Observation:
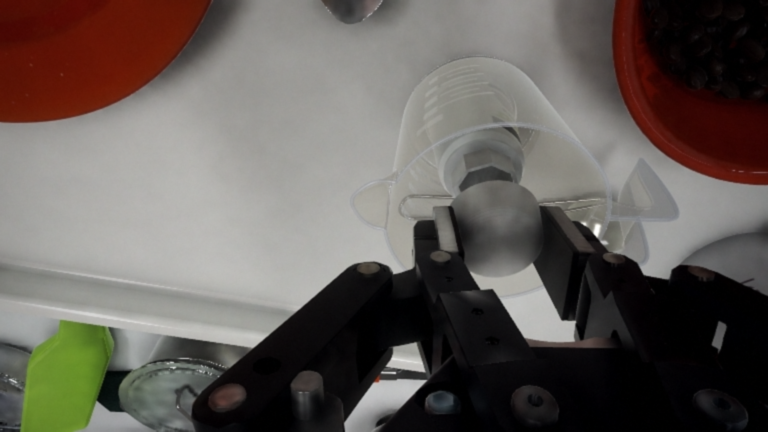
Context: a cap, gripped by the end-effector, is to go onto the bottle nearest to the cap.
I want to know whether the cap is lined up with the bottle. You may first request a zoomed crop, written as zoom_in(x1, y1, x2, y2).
zoom_in(390, 120, 580, 310)
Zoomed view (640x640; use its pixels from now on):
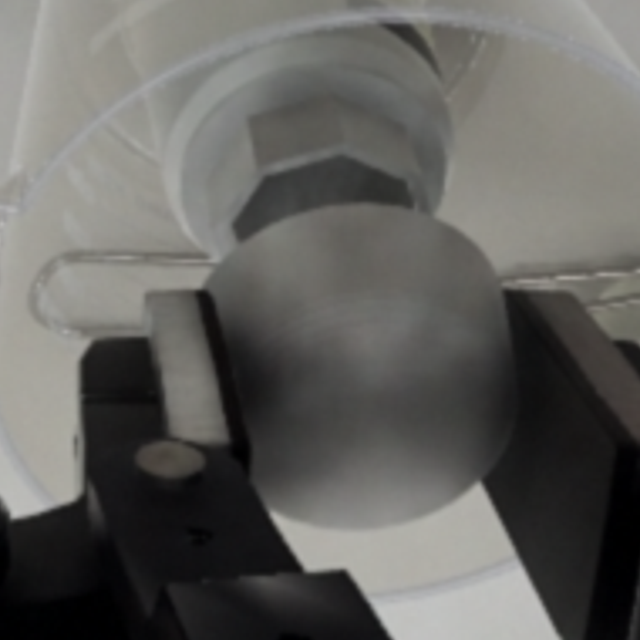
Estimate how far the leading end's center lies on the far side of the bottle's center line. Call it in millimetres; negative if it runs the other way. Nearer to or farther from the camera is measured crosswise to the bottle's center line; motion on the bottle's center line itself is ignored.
-6.8
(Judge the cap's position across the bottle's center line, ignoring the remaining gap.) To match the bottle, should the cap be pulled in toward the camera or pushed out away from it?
Pushed out
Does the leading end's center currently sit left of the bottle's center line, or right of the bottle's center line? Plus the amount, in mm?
0.3 mm left
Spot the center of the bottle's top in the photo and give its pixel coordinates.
[325, 239]
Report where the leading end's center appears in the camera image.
[344, 335]
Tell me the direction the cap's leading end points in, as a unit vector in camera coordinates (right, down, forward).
[0.03, -0.61, 0.79]
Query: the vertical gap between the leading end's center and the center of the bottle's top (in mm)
26.3
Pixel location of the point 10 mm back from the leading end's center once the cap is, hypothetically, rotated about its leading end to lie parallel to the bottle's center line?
[358, 399]
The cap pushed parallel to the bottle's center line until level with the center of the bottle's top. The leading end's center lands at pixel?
[311, 193]
